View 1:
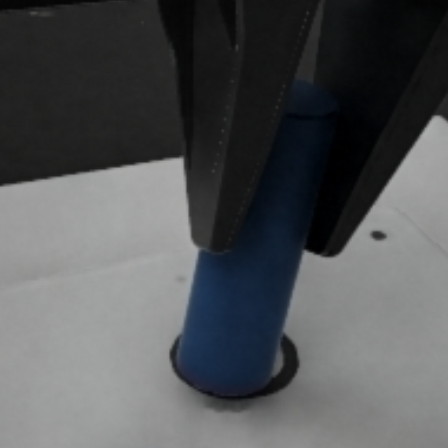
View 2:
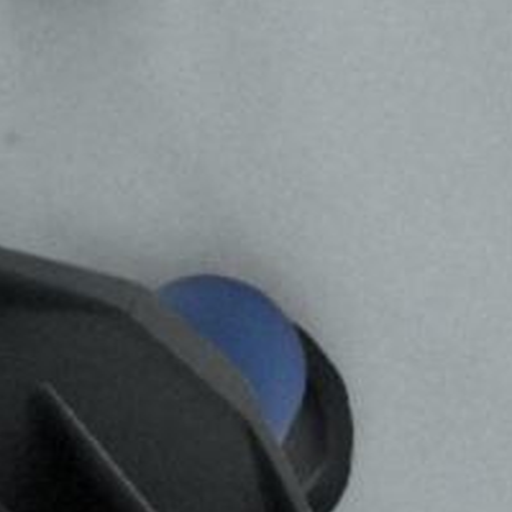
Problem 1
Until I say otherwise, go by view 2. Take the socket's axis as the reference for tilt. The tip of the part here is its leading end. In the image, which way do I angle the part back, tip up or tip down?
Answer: Tip down

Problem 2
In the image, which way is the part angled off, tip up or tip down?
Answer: Tip up

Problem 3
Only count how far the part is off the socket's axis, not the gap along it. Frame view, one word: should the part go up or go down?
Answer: down

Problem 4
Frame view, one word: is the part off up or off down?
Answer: up

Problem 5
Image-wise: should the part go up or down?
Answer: Down

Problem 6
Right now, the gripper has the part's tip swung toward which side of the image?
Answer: Right

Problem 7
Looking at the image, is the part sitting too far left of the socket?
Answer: Yes
